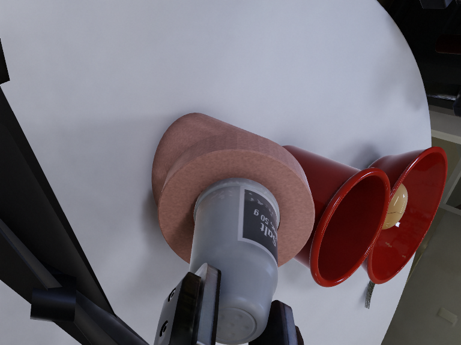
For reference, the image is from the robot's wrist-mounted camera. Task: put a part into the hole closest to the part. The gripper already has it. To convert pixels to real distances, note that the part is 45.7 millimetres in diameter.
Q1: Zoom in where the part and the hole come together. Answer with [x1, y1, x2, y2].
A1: [100, 95, 350, 345]
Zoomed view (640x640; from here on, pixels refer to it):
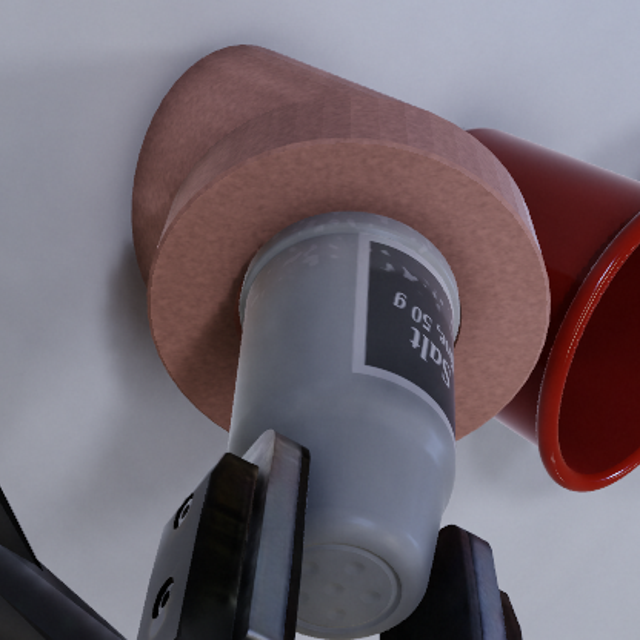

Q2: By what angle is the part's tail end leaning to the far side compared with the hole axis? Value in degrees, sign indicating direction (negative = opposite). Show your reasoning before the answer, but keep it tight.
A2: If it were straight, the part would be seen about 36° from end-on
It's seen about 36° from end-on
Its tail end leans 36 - 36 = 0°
Answer: 0

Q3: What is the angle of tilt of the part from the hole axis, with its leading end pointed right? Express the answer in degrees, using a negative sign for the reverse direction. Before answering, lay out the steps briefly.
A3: Leading end at [349, 301]
50 mm back along its center line: [340, 476]
If it were straight, that would be at [347, 476]
The difference has a component of 7.1 px left
At about 6.0 px/mm, that's 7.1 / 6.0 = 1.2 mm
Its tail end leans asin(1.2 / 50) = 1° that way, so its leading end points right
Answer: 1

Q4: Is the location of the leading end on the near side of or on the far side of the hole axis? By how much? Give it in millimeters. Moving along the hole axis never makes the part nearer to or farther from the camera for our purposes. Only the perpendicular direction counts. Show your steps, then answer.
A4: Leading end at [349, 301], hole at [347, 320]
Gap along the axis ≈ 1.6 mm
Pushed straight in, it lands at [350, 297]
Its miss has a component of 23.1 px to the near side
Scale that way ≈ 3.78 px/mm
Offset = 23.1 / 3.78 = 6.1 mm
Answer: 6.1 mm to the near side

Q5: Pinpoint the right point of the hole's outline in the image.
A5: [461, 322]

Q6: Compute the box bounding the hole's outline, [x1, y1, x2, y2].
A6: [234, 222, 461, 406]

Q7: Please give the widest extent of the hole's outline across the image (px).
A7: 227

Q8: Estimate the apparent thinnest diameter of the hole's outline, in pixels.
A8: 183

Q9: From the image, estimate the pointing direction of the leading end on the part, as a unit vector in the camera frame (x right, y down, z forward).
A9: [0.05, -0.49, 0.87]
